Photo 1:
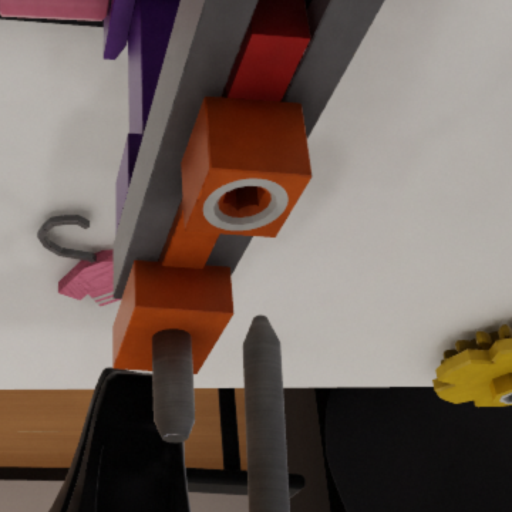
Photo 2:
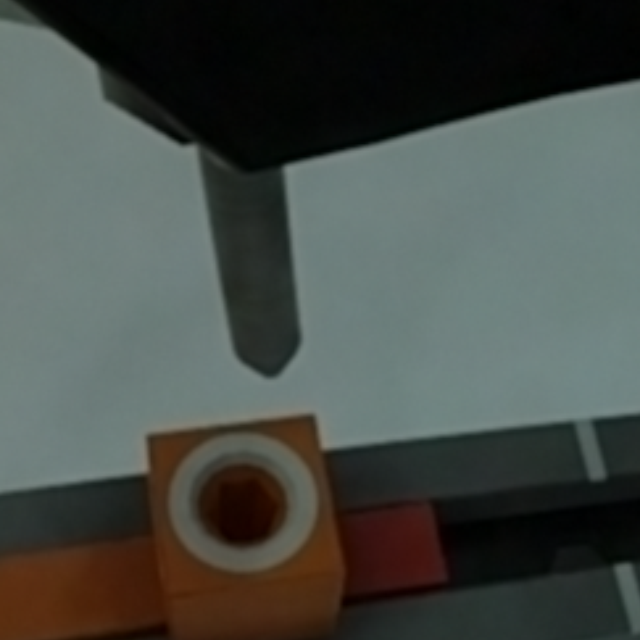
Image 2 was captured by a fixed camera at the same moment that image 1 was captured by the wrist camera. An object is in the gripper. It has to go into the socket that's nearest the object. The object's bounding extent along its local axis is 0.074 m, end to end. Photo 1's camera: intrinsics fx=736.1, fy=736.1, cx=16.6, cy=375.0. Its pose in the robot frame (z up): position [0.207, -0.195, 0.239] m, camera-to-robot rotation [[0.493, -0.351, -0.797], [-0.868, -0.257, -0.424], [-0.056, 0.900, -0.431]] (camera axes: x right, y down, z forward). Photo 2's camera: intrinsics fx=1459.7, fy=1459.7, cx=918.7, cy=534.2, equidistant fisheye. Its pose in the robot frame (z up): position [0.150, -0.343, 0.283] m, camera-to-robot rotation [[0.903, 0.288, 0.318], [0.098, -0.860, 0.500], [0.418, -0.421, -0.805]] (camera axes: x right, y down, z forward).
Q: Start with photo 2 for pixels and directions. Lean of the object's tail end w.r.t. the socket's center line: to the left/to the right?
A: left
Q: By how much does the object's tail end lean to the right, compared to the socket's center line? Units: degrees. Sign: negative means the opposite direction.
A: -7
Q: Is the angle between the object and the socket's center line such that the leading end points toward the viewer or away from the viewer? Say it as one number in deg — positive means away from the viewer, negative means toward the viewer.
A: 2
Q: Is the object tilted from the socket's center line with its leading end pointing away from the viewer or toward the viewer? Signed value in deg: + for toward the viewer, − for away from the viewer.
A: -2
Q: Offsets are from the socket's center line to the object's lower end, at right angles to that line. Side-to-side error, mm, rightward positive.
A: 1.9 mm
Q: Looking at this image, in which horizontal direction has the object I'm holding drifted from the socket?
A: To the right.
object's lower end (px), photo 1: [260, 316]
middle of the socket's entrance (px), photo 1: [244, 205]
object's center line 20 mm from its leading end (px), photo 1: [265, 433]
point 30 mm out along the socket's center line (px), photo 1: [258, 350]
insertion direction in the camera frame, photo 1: [0.06, -0.90, 0.43]
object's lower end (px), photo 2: [271, 369]
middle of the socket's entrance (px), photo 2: [243, 500]
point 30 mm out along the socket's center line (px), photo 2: [252, 337]
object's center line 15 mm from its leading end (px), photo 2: [256, 271]
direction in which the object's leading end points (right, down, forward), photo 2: [-0.30, 0.40, 0.87]
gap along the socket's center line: 24.6 mm
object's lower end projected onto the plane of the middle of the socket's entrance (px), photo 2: [261, 498]
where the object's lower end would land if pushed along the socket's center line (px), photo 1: [248, 199]
